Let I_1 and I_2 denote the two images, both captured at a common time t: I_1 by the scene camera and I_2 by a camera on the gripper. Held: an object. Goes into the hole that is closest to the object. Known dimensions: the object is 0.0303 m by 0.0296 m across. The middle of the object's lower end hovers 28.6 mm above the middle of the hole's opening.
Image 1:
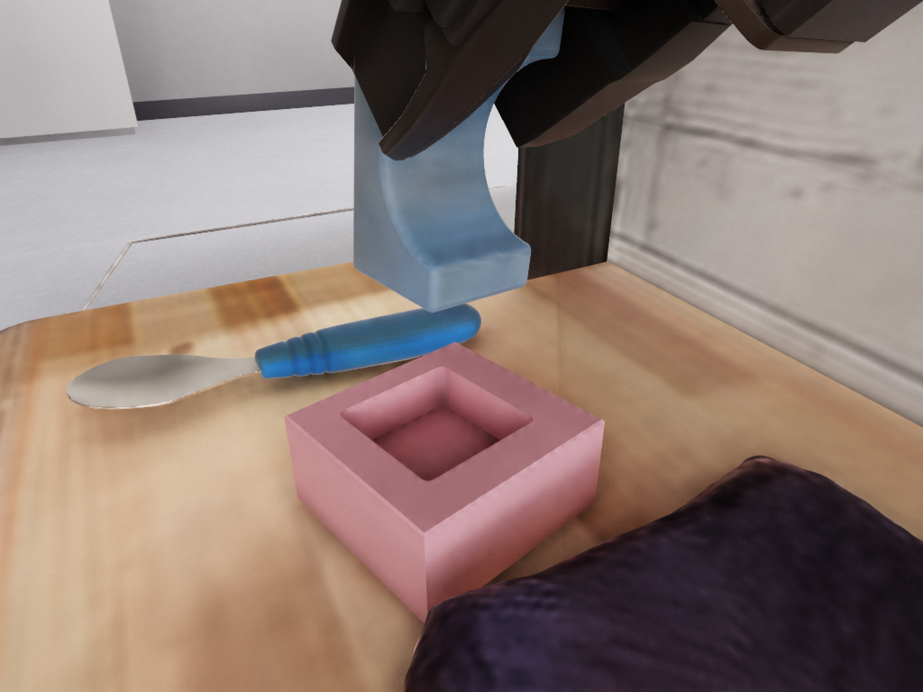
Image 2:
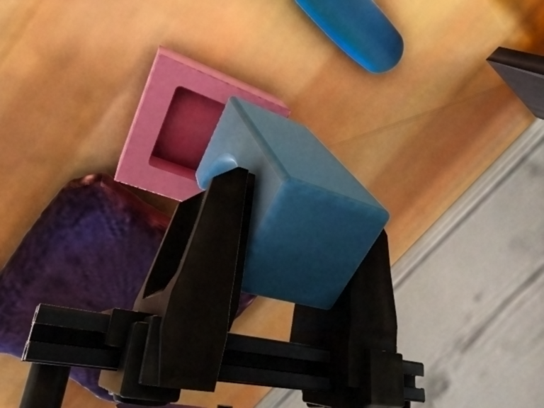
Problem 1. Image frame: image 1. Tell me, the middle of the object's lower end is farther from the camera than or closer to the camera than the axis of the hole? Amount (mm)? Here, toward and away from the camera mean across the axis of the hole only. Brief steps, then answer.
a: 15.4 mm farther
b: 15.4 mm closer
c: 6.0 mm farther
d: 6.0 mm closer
Image 1: leading end at [439, 278], hole at [435, 416]
Image 2: leading end at [250, 150], hole at [202, 141]
Let g be the gap along the axis, d the offset away from image 1's camera, and s the offset to the right in image 1
s ≈ 1.7 mm
In image 1 it looks 32.2 mm out along the axis: 0.82 g + 0.58 d = 32.2
In image 2 it looks 15.2 mm across the axis (right is positive): 0.96 d + 0.27 s = 15.2
Solving: g = 28.4 mm, d = 15.4 mm
Final answer: a

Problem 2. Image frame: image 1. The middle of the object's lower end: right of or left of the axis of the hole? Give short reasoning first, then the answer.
Leading end at [439, 278], hole at [435, 416]
Gap along the axis ≈ 28.6 mm
Pushed straight in, it lands at [441, 381]
Its miss has a component of 7.0 px right
Scale that way ≈ 4.06 px/mm
Offset = 7.0 / 4.06 = 1.7 mm
Final answer: right

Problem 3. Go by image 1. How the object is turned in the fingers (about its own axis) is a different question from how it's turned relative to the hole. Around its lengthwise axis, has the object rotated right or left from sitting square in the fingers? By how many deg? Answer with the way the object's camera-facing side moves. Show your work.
Across its leading end, its midline runs from [388, 291] to [484, 267]
Square in the fingers, that would run from [388, 291] to [484, 267]
So it's rolled about 0°
Final answer: 0 degrees

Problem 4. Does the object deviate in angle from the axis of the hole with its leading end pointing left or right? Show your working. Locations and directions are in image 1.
Leading end at [439, 278]
30 mm back along its center line: [448, 148]
If it were straight, that would be at [436, 148]
The difference has a component of 12.7 px right
At about 4.68 px/mm, that's 12.7 / 4.68 = 2.7 mm
Its tail end leans asin(2.7 / 30) = 5° that way, so its leading end points left
Final answer: left

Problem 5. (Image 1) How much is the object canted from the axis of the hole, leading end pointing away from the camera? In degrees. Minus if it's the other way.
-1
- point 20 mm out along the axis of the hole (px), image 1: [433, 342]
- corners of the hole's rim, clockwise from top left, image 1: [336, 413], [442, 365], [536, 419], [427, 483]
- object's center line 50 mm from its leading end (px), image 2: [297, 229]
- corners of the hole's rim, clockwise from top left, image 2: [177, 84], [257, 117], [224, 190], [147, 164]
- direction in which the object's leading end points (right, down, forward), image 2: [-0.27, -0.49, 0.83]
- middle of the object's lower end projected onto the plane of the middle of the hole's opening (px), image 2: [238, 126]

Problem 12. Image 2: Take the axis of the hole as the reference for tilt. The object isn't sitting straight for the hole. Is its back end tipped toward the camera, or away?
Away

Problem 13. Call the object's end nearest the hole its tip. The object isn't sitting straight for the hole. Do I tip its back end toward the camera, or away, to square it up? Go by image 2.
Toward
